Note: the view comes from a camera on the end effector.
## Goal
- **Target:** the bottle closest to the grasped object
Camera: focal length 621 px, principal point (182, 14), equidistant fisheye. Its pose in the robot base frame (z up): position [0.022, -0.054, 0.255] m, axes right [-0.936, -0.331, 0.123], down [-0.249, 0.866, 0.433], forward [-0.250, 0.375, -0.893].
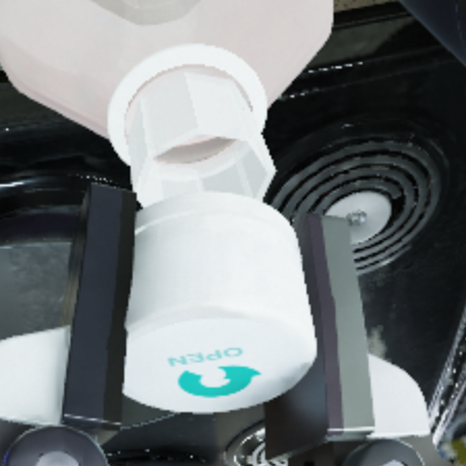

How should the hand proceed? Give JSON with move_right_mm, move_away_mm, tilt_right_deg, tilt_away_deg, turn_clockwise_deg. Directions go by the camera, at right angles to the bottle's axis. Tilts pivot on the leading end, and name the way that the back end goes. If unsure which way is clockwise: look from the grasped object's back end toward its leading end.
{"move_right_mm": 3.0, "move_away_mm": -4.2, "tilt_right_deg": 4, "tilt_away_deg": 0, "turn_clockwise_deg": 0}
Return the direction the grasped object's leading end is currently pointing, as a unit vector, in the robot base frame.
[-0.06, -0.04, -1.00]
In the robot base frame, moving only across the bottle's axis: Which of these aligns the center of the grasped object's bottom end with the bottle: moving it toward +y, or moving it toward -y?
-y
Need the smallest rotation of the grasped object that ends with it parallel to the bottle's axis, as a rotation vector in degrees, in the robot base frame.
[2, -3, 0]
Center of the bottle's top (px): (205, 183)
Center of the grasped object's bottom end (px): (203, 258)
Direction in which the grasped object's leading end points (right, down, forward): [-0.05, -0.45, 0.89]
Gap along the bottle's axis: 13.4 mm
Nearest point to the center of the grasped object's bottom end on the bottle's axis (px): (218, 238)
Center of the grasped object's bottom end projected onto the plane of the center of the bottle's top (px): (192, 203)
